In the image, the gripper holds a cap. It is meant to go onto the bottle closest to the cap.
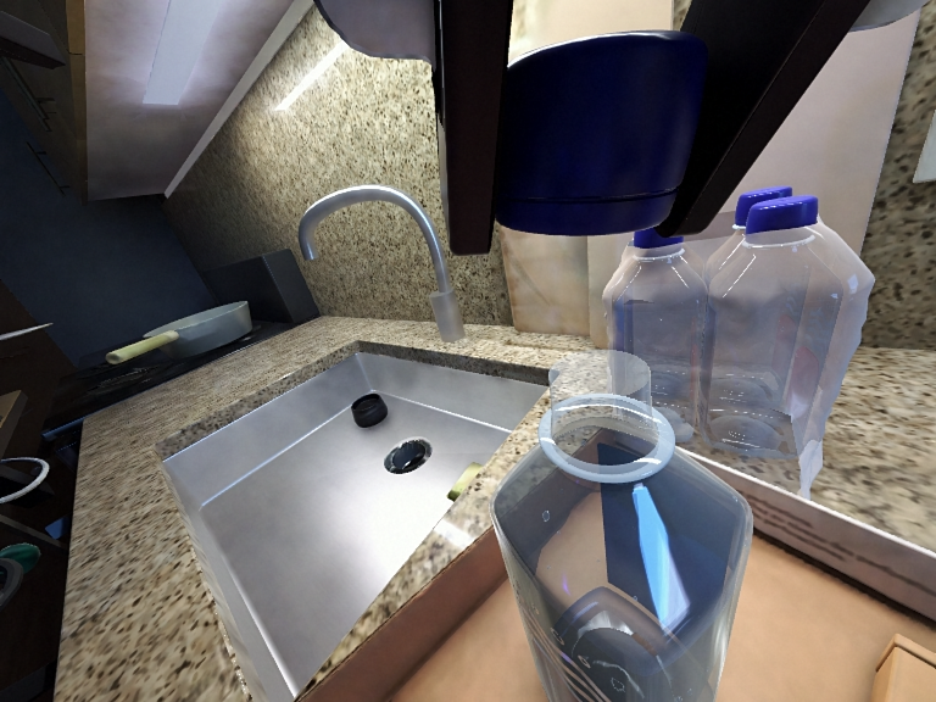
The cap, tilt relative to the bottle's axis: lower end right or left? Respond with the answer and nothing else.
Left
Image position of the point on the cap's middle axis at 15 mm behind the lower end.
(586, 116)
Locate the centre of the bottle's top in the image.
(596, 371)
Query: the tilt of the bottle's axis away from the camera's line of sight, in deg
59
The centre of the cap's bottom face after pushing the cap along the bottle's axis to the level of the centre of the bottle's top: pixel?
(588, 380)
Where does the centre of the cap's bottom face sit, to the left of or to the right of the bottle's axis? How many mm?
2.0 mm left
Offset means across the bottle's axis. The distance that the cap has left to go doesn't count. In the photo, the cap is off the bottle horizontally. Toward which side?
The left side
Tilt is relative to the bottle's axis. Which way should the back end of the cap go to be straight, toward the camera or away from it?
Away from the camera, by 5°.
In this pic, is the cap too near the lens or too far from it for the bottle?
Too near
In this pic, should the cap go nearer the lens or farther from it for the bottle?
Farther
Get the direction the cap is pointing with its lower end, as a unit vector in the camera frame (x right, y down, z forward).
[0.06, 0.84, 0.55]
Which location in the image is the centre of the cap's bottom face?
(574, 216)
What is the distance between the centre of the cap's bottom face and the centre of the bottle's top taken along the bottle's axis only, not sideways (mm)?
36.3
